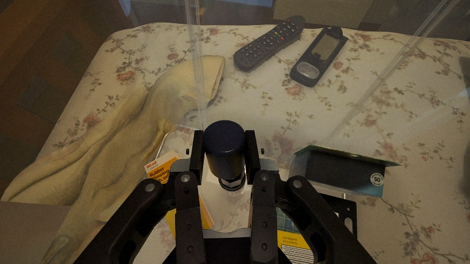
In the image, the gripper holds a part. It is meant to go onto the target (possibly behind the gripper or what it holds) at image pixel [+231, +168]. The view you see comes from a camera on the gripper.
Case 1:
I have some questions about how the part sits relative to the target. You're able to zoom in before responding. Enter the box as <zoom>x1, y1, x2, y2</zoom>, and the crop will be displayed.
<zoom>160, 110, 260, 210</zoom>
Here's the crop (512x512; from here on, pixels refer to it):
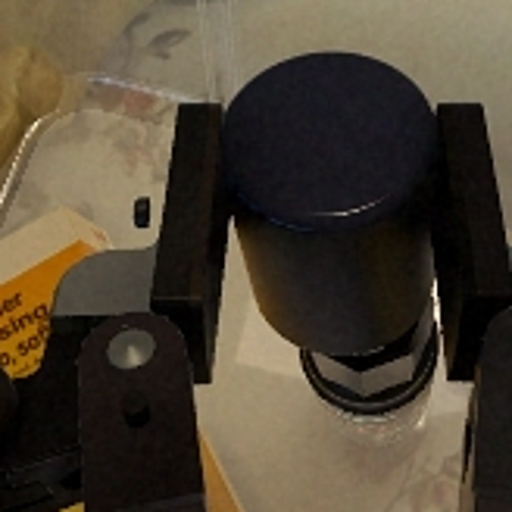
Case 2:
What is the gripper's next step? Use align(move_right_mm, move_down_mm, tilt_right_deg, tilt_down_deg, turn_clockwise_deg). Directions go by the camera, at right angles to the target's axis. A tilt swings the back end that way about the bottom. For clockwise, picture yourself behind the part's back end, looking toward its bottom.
align(3.3, 1.9, 1, 13, 0)
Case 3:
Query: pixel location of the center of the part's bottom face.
[343, 269]
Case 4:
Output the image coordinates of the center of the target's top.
[364, 300]
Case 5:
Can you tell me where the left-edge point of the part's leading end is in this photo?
[251, 269]
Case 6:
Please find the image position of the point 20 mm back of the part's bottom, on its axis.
[336, 212]
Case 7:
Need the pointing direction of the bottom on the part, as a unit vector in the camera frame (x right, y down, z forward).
[0.03, 0.61, 0.79]
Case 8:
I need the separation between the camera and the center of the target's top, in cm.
19.8 cm
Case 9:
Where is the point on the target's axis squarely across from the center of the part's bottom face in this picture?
[361, 278]
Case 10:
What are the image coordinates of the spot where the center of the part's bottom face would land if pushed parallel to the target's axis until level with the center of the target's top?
[347, 291]
